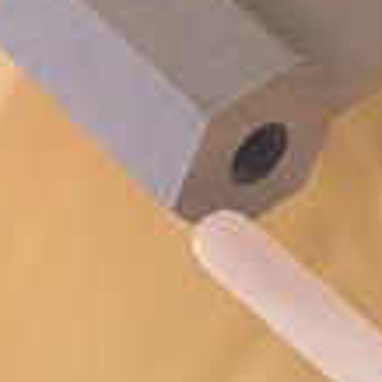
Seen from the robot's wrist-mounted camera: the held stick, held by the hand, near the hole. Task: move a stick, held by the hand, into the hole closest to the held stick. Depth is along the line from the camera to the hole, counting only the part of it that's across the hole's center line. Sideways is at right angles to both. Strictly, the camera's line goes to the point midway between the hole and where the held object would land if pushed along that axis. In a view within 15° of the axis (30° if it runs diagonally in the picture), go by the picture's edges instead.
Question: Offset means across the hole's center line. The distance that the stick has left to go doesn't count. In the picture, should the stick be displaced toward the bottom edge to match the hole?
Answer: No

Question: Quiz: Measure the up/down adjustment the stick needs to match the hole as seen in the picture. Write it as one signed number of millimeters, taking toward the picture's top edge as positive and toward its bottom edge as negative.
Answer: +10.6 mm

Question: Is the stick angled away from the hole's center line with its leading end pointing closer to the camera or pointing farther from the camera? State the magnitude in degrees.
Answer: 11 degrees closer

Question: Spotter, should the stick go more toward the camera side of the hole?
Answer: No

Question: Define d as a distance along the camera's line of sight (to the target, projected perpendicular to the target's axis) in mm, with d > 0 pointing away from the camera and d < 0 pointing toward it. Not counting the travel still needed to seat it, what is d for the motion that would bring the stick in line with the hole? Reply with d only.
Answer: 5.5

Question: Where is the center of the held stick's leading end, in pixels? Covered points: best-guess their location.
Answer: (204, 223)

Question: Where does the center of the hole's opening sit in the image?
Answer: (259, 154)

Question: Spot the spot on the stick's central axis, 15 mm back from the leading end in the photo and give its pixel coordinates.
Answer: (295, 304)

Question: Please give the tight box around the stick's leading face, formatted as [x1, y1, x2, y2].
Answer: [184, 202, 223, 244]

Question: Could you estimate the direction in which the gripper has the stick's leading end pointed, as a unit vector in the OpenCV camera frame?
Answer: [-0.73, -0.64, 0.25]

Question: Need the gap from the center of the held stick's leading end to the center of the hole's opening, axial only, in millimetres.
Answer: 4.3

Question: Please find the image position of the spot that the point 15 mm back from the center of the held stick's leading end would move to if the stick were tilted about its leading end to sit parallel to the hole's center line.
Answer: (285, 301)

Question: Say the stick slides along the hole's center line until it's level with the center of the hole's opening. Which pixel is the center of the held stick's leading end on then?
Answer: (181, 202)

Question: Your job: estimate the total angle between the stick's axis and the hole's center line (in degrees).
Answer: 11
